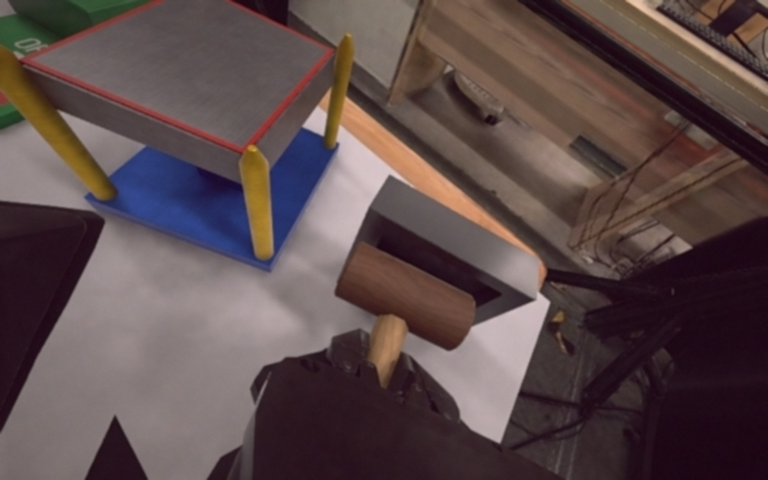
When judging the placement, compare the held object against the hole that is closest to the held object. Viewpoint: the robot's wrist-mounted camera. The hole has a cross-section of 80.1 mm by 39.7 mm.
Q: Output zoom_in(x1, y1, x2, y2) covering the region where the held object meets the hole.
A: zoom_in(280, 110, 600, 430)
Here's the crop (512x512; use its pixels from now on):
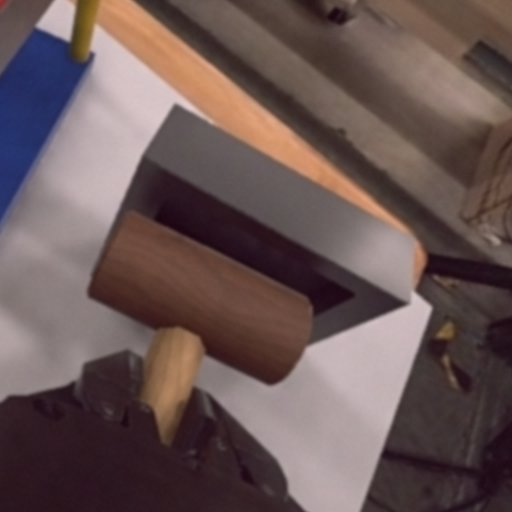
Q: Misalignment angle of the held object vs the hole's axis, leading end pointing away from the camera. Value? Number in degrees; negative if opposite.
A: -8.7
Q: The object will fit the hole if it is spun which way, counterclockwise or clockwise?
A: clockwise
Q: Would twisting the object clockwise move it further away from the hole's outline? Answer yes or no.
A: No
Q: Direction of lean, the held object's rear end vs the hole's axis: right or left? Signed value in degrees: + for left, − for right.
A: 0.1
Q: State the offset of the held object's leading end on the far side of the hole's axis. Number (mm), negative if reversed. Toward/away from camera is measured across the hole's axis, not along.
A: -5.6
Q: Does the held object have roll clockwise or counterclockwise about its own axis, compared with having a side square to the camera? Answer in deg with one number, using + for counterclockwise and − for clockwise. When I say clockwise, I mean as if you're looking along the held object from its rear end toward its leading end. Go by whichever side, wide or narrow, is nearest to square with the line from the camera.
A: -10.1
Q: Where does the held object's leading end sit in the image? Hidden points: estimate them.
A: (214, 255)
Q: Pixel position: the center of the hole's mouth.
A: (241, 263)
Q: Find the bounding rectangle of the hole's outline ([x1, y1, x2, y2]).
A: [142, 190, 358, 324]
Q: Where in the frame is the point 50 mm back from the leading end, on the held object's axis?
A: (164, 380)
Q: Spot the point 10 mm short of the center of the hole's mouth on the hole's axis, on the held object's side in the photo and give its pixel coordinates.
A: (234, 284)
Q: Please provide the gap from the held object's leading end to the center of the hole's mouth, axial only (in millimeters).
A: 4.7 mm
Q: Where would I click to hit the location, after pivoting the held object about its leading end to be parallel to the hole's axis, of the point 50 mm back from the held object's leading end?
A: (165, 375)
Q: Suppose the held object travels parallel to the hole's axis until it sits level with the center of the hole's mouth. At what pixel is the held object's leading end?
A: (217, 246)
